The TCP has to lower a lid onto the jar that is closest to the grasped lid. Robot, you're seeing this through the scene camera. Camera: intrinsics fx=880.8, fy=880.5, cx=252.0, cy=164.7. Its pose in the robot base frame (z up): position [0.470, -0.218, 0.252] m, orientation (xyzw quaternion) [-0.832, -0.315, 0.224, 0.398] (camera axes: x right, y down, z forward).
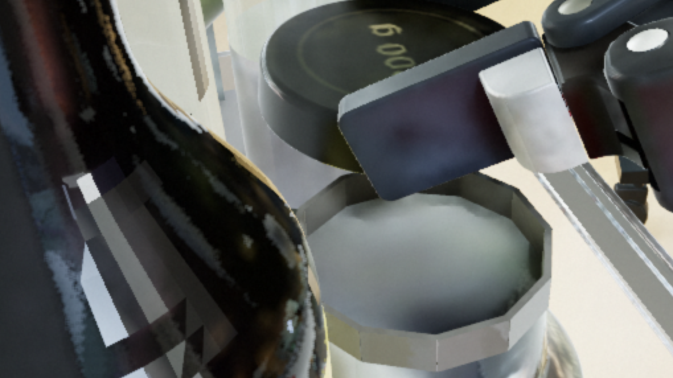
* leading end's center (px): (392, 100)
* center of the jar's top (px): (415, 238)
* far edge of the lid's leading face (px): (391, 39)
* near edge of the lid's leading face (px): (393, 179)
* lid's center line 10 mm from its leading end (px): (396, 60)
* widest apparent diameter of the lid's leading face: 273 px
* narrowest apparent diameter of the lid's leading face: 139 px
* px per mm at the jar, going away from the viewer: 3.4
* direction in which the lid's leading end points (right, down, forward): [0.01, 0.82, 0.58]
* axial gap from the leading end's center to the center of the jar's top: 12 mm
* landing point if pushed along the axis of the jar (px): (394, 144)
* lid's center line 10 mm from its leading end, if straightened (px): (391, 60)
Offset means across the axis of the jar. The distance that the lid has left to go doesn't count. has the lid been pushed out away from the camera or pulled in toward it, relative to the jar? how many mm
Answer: pushed out away from the camera, 32 mm
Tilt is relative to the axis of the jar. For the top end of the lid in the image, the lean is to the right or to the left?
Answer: right
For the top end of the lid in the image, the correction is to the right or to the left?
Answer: left
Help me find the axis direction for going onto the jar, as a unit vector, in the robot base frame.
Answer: [0.00, 0.00, -1.00]
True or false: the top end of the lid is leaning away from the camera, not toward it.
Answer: True
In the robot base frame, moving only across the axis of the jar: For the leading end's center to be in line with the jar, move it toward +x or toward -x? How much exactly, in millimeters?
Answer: +x, 23 mm
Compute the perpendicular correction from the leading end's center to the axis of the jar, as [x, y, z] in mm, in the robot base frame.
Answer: [23.1, -23.0, 0.0]
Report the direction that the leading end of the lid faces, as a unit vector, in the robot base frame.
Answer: [-0.07, -0.09, -0.99]
